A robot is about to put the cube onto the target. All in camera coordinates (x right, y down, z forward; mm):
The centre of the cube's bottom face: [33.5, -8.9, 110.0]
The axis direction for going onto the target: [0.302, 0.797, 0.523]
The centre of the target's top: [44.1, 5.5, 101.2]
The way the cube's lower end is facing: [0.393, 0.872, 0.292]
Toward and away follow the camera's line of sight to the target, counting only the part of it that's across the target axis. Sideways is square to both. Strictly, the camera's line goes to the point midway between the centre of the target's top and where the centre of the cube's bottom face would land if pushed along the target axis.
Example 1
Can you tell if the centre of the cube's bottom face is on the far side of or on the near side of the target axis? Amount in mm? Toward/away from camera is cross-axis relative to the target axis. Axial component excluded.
13.2 mm to the far side
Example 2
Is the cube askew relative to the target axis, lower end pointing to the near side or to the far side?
near side
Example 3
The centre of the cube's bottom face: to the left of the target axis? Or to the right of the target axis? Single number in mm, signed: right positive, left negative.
-11.0
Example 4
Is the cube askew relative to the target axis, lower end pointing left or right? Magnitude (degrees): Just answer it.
9 deg right
